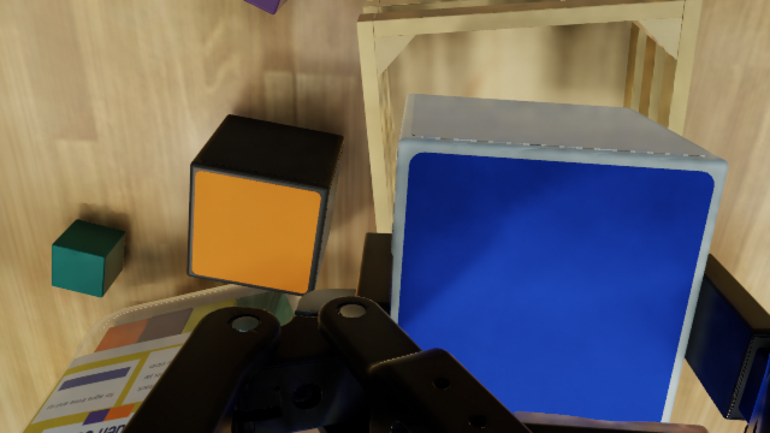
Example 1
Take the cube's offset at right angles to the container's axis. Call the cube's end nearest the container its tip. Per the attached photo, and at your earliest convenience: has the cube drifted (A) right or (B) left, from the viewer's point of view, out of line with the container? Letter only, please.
B

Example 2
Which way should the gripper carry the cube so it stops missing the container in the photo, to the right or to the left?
It should carry it to the right.

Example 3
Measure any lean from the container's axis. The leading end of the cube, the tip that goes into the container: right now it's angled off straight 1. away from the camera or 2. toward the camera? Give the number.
1

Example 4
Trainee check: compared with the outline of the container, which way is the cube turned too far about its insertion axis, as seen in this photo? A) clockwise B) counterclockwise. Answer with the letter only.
A

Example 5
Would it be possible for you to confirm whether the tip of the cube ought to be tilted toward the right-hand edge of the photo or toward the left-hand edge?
It ought to be tilted toward the right-hand edge.

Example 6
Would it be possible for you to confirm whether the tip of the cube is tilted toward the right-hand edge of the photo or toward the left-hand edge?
It is tilted toward the left-hand edge.

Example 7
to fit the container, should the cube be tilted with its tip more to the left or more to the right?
right

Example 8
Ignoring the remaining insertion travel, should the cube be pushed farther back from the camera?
Yes.

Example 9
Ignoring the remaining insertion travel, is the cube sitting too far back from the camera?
No.

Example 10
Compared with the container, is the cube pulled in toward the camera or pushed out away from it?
Pulled in
